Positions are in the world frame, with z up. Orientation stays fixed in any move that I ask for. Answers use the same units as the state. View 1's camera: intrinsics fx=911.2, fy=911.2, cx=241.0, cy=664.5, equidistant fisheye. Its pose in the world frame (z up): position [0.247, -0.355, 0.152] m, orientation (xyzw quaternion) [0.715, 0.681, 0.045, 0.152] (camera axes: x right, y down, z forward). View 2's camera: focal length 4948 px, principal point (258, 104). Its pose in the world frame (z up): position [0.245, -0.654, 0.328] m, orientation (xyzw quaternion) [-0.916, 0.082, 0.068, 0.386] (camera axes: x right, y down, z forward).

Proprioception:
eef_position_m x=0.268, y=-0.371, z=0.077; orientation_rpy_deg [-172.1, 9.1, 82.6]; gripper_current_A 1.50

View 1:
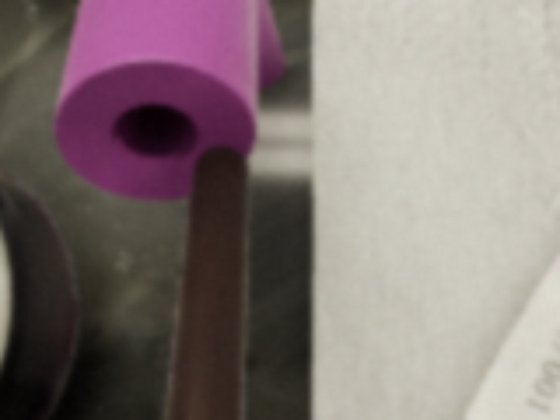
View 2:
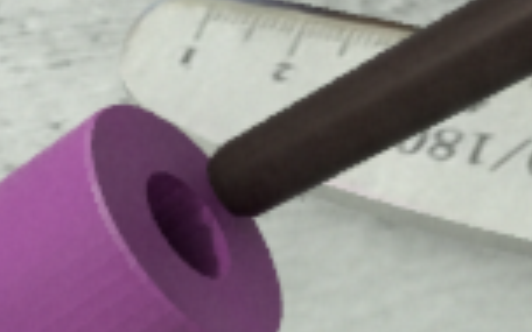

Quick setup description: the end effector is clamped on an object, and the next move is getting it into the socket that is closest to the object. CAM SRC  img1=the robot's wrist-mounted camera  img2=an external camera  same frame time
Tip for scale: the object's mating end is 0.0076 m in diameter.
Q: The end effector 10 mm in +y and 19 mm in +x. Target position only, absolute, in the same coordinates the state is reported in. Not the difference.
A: x=0.287, y=-0.361, z=0.077
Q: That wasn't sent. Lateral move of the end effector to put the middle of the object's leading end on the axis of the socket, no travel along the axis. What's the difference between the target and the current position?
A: x=-0.002, y=-0.007, z=0.004
